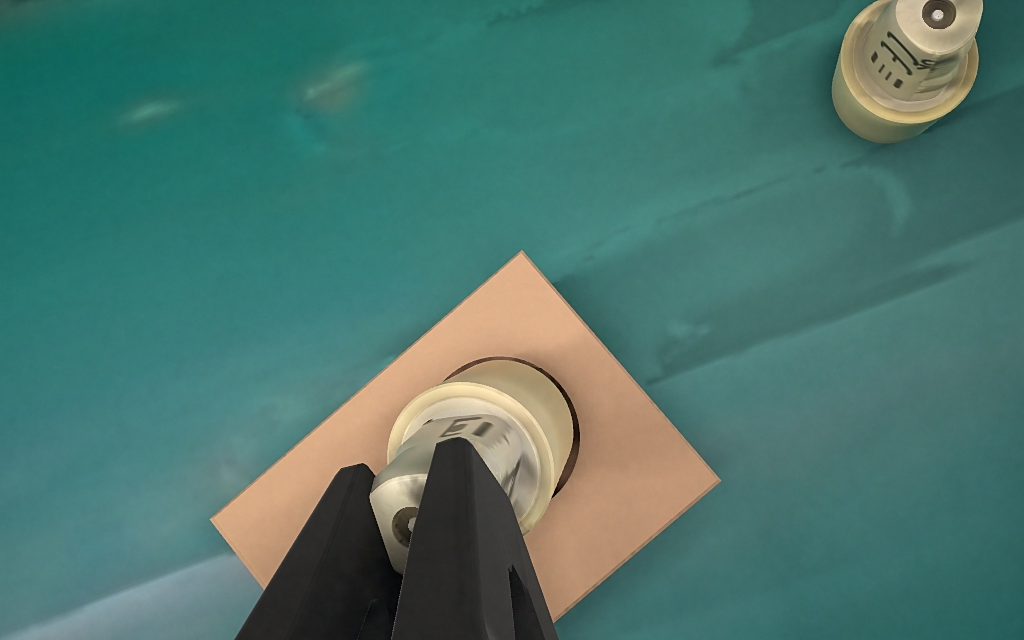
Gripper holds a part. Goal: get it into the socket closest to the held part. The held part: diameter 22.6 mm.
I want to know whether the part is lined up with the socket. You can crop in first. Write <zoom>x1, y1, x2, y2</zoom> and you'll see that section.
<zoom>360, 300, 650, 590</zoom>
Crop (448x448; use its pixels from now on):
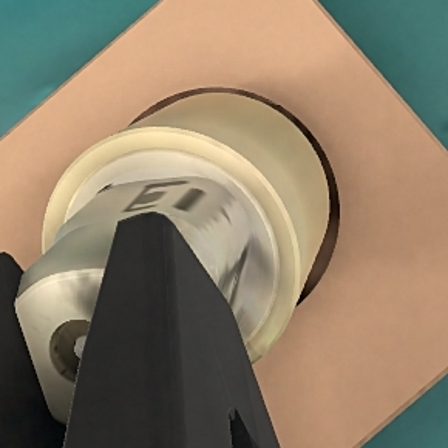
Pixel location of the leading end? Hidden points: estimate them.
(226, 195)
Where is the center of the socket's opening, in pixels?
(217, 209)
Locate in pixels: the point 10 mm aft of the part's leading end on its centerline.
(198, 226)
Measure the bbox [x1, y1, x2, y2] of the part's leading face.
[125, 91, 330, 297]
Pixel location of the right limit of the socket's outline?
(341, 210)
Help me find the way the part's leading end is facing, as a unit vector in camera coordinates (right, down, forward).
[0.24, -0.18, 0.95]
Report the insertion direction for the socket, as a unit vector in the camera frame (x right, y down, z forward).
[0.12, 0.09, 0.99]
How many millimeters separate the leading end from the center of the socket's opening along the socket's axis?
Can't tell exactly when looking along the axis: probably 2 to 21 mm. A side view would settle it.
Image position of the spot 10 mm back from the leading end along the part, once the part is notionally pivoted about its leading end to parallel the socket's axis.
(211, 194)
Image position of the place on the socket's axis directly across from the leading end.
(209, 210)
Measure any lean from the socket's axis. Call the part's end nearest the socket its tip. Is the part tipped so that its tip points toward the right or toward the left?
Its tip points toward the right.
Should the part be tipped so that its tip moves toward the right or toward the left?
Its tip should move toward the left.
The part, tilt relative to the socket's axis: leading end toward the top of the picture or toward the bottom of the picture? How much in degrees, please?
16° up
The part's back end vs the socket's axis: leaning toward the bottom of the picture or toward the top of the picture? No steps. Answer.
down
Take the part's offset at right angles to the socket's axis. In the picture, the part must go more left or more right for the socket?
More left
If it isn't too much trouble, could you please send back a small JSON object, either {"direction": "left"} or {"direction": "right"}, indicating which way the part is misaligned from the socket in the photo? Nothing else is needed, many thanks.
{"direction": "right"}
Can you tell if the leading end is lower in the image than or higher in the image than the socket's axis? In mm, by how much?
1 mm higher
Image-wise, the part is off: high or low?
High
